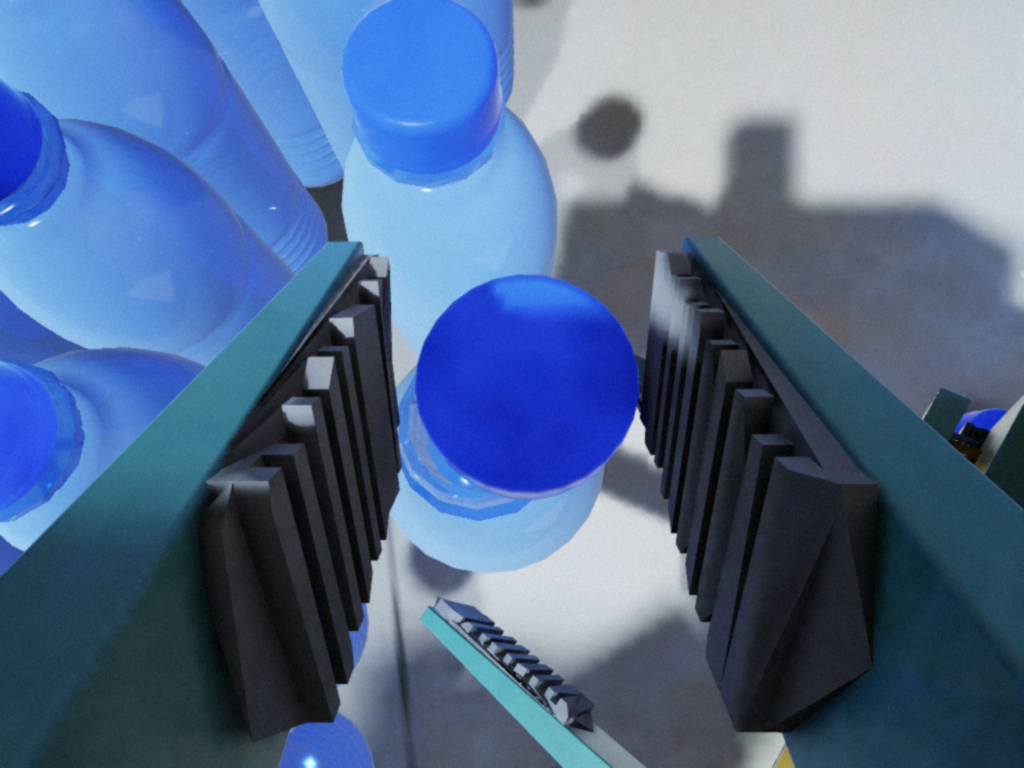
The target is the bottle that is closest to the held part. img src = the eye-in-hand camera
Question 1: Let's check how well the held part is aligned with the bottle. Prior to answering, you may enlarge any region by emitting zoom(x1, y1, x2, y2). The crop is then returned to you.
zoom(330, 200, 770, 640)
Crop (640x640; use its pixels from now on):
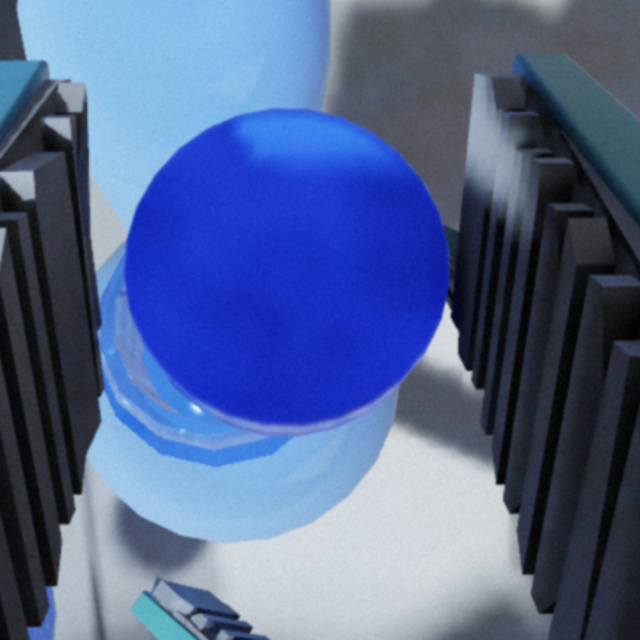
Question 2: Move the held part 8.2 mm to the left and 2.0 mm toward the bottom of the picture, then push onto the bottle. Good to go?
Yes. It's already straight, so go ahead.
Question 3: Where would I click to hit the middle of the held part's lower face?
(285, 287)
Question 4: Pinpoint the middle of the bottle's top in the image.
(209, 321)
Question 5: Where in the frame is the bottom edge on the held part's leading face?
(286, 437)
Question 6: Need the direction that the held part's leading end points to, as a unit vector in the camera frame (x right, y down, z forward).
[0.01, 0.21, 0.98]
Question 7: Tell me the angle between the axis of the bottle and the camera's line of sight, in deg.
9°
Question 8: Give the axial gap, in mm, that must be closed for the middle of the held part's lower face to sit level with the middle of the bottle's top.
Can't tell exactly from nearly end-on: roughly 4 to 15 mm. A side view would settle it.
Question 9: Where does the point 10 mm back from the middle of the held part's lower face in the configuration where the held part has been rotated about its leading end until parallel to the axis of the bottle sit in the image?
(286, 267)
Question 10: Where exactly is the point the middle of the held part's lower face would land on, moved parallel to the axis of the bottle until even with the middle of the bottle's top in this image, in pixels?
(284, 302)
